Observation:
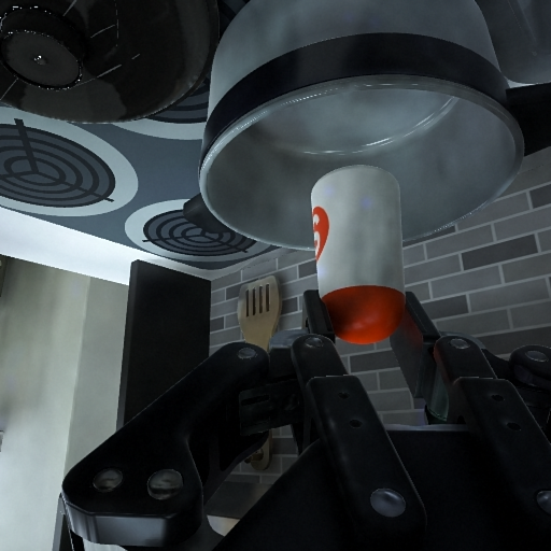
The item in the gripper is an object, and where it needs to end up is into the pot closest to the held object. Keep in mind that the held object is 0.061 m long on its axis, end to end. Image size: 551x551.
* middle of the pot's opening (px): (354, 193)
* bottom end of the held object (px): (354, 188)
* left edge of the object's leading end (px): (312, 193)
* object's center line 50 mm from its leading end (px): (362, 311)
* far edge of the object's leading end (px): (356, 210)
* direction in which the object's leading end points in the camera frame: [0.01, -0.91, 0.40]
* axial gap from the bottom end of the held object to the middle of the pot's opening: 2 mm
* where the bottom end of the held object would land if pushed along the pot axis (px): (353, 182)
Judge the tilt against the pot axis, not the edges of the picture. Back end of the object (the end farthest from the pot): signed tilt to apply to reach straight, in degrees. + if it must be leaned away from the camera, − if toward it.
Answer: 4.8°
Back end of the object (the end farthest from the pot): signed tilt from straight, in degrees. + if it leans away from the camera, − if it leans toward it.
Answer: -4.8°
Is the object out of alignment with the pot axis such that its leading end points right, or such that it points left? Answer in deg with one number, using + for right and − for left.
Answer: 1.0
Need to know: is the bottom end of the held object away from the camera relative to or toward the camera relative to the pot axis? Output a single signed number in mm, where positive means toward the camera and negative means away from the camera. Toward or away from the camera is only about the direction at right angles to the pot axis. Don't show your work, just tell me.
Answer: 9
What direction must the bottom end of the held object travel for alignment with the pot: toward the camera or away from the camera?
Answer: away
